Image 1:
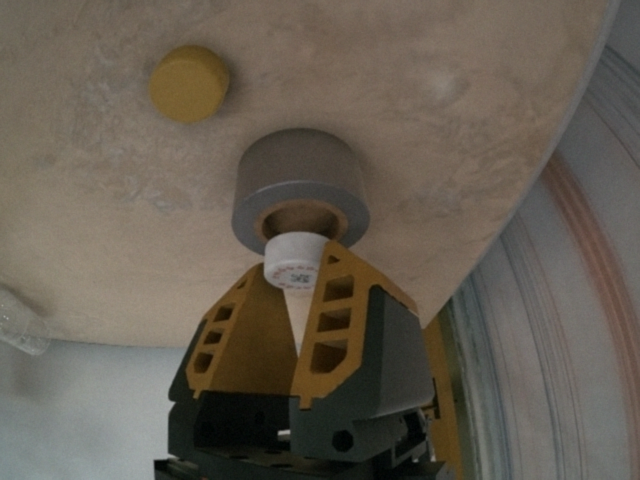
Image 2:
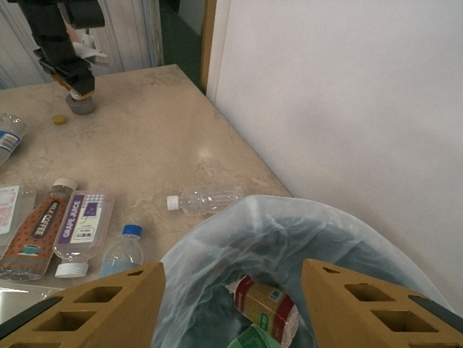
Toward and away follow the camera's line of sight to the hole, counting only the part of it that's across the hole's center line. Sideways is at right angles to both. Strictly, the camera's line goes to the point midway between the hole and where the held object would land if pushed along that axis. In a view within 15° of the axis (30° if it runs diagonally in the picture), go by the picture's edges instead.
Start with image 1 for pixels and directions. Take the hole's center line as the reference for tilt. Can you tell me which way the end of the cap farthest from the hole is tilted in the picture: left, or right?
Left
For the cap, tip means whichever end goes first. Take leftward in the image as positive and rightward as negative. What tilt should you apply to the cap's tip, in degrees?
4°
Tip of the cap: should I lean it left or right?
Left.
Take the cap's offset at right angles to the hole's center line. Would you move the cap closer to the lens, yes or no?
Yes
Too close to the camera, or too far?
Too far.
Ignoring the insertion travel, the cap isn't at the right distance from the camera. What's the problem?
It's too far from the camera.
